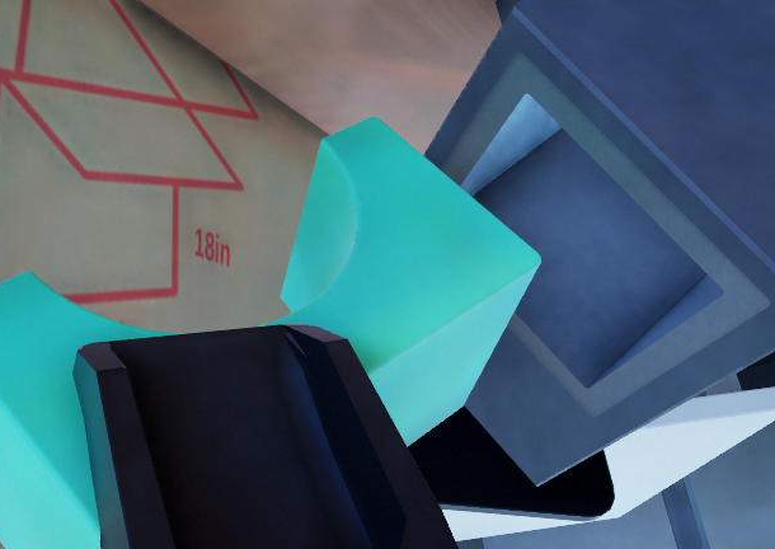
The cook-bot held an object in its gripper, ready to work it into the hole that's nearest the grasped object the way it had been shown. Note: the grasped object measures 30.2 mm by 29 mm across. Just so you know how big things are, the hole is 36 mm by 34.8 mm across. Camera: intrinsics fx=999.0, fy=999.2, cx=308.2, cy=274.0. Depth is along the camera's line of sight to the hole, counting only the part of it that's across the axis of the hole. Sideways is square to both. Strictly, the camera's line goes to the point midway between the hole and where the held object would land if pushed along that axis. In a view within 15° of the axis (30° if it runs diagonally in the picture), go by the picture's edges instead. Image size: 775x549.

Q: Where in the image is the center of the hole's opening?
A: (559,253)

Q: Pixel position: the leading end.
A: (423,264)

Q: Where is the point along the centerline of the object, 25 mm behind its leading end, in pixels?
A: (281,347)

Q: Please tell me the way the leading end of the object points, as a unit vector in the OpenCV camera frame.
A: [0.73, -0.40, 0.55]

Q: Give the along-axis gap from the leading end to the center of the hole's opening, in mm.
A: 19.0

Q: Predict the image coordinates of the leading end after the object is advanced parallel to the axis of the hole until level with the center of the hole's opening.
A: (514,193)

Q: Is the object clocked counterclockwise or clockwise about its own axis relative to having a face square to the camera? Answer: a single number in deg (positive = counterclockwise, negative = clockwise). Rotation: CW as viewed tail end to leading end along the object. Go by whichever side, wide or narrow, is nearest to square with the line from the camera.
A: 26

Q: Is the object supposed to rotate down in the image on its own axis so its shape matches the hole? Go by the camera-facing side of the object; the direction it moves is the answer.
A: yes

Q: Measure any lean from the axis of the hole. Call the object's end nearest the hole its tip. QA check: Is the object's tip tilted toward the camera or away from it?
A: The tip is tilted 8° away from the camera.

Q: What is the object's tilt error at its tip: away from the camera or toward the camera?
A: The tip is off by 8° away from the camera.

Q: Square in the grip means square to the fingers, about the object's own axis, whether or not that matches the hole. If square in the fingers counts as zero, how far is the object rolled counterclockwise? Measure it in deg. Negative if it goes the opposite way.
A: 8

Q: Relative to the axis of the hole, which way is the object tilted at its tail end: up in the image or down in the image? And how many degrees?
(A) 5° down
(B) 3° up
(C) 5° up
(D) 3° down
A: C

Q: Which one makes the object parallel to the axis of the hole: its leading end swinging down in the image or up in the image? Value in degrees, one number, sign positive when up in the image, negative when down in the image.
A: 5
